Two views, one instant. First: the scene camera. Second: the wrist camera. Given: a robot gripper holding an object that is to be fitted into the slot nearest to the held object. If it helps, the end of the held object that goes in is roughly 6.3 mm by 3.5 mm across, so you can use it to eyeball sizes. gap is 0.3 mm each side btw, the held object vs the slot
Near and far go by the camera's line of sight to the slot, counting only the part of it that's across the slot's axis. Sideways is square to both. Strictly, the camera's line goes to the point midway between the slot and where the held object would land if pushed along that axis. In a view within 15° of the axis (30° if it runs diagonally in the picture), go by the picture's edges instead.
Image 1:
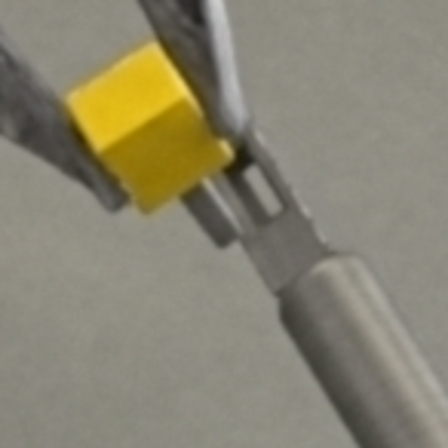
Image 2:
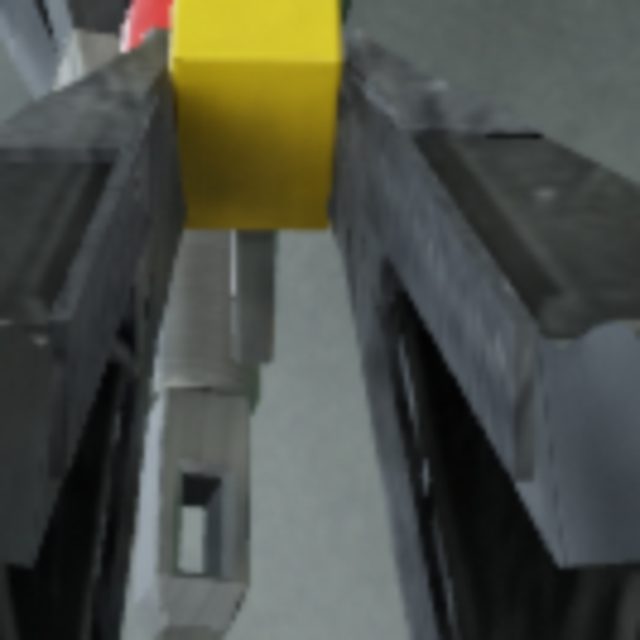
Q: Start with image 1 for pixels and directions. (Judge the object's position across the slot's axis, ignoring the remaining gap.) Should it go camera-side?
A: No.
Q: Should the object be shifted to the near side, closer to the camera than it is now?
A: No
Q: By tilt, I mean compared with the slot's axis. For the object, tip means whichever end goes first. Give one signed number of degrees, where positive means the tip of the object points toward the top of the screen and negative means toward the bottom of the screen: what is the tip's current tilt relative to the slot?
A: -13
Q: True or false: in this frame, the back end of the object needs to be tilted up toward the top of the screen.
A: False
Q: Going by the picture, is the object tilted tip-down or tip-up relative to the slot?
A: tip-down
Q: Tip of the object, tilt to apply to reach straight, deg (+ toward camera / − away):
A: 9°
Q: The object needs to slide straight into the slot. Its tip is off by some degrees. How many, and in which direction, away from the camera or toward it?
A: 9 degrees, away from the camera.
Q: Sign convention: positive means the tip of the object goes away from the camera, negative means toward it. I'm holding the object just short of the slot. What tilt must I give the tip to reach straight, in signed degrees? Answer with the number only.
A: -9
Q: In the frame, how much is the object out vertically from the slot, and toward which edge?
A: 5.8 mm, toward the bottom edge
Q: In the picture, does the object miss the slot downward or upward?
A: It misses downward in the picture.
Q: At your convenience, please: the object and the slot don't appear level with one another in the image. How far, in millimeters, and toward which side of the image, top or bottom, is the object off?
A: Toward the bottom, 5.8 mm
